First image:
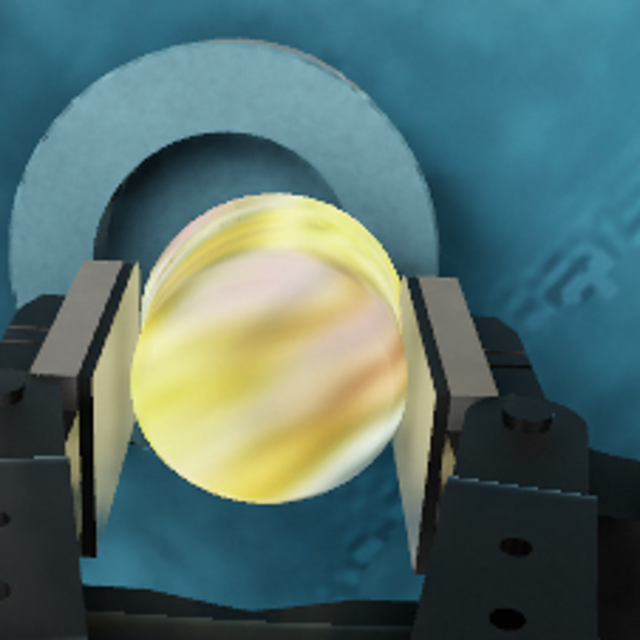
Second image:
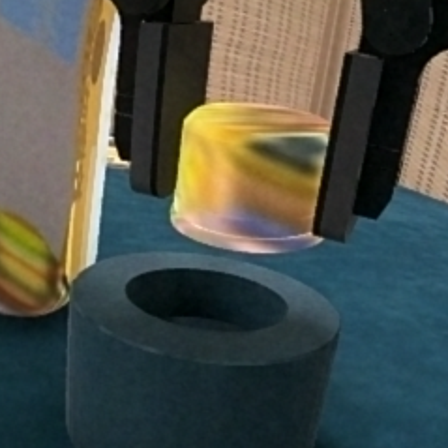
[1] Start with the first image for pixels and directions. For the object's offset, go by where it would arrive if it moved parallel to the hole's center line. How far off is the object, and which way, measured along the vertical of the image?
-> 3.2 mm toward the bottom
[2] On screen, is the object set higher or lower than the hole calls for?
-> lower
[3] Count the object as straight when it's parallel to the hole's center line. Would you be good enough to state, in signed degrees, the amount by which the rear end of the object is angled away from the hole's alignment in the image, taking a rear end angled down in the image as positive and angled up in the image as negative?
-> +9°
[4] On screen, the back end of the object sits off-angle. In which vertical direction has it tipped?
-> Down
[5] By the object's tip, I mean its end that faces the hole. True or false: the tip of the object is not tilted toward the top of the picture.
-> False
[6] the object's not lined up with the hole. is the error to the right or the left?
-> to the right
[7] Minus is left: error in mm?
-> 8.0 mm
